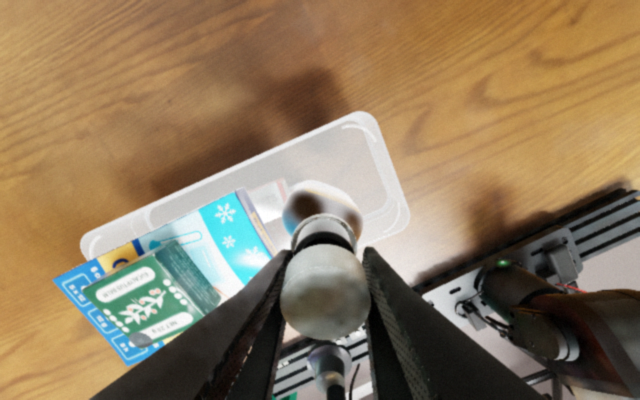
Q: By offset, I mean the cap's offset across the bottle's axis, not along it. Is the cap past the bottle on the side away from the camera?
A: Yes

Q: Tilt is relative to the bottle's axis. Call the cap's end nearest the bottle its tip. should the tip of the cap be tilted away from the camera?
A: yes

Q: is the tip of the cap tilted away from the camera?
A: no

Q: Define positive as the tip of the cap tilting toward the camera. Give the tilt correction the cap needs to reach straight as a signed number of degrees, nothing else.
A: -6
